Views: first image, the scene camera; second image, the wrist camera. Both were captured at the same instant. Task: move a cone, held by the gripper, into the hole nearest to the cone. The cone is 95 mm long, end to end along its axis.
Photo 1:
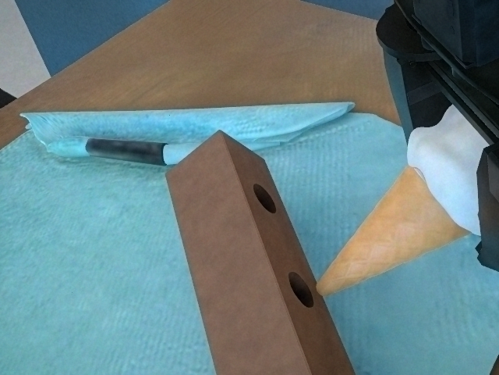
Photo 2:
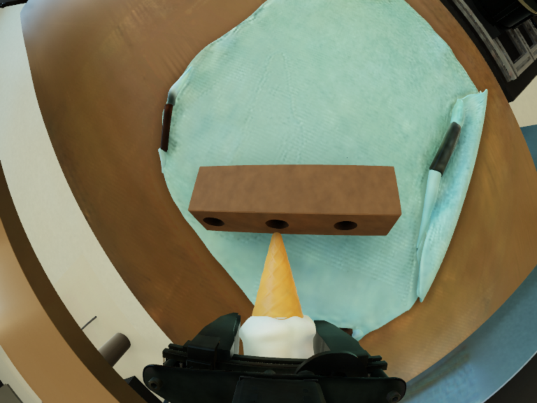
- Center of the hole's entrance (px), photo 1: [301, 289]
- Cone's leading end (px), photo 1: [318, 292]
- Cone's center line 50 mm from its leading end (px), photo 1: [432, 203]
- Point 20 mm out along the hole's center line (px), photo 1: [348, 260]
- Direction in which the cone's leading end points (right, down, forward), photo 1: [-0.70, 0.64, 0.31]
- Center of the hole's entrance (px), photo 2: [277, 224]
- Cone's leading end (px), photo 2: [276, 232]
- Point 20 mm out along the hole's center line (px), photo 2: [274, 256]
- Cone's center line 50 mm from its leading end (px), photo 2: [277, 313]
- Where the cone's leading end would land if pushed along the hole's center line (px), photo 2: [277, 228]
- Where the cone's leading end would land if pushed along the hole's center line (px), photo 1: [312, 295]
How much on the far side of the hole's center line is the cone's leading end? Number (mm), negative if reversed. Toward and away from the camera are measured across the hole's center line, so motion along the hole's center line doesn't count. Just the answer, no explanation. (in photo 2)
+7.6
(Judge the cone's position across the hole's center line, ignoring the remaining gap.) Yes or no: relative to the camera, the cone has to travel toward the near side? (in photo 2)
Yes
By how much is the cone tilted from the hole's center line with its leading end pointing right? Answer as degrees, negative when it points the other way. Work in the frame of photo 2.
-6
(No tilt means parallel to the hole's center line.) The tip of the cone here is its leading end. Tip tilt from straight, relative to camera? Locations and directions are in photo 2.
3° away from the camera.
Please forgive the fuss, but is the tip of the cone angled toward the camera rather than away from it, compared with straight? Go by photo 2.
No
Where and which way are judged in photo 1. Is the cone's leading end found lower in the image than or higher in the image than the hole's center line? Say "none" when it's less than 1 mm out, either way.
Lower
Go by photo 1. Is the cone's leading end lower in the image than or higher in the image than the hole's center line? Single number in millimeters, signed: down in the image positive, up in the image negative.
+4.0
